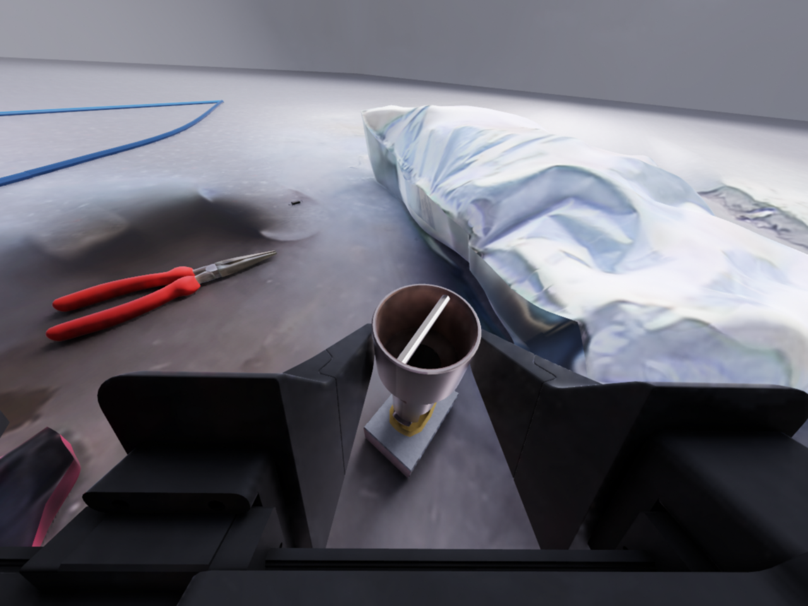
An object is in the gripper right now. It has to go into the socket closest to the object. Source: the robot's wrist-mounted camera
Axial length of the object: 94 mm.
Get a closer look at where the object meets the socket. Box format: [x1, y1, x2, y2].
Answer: [340, 260, 570, 490]
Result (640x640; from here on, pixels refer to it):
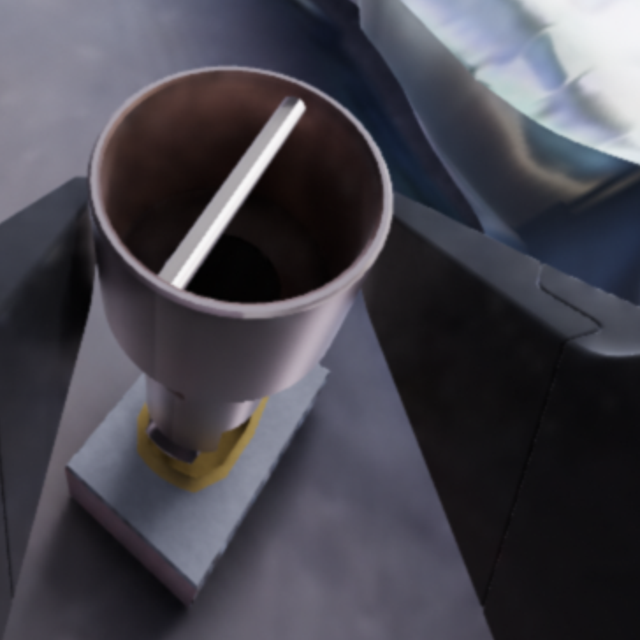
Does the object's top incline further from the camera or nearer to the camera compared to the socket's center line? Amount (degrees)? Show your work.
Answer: Leading end at x=201, y=392
50 mm back along its center line: x=216, y=306
If it were straight, that would be at x=223, y=289
The difference has a component of 18.1 px nearer to the camera
At about 4.57 px/mm, that's 18.1 / 4.57 = 4.0 mm
Its top leans asin(4.0 / 50) = 5° that way, so its leading end points further from the camera
So: 5° nearer
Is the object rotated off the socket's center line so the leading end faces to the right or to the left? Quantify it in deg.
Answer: 1° right
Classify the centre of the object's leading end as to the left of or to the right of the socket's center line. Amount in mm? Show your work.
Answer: Leading end at x=201, y=392, socket at x=206, y=403
Gap along the axis ≈ 3.8 mm
Pushed straight in, it lands at x=200, y=398
Its miss has a component of 6.4 px to the left
Scale that way ≈ 3.97 px/mm
Offset = 6.4 / 3.97 = 1.6 mm
So: 1.6 mm left
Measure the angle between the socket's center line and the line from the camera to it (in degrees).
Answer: 22
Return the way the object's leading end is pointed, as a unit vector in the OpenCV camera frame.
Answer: [-0.03, 0.65, 0.76]
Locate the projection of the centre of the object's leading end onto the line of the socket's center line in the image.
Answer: x=207, y=397
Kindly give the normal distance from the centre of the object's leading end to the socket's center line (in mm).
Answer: 1.8
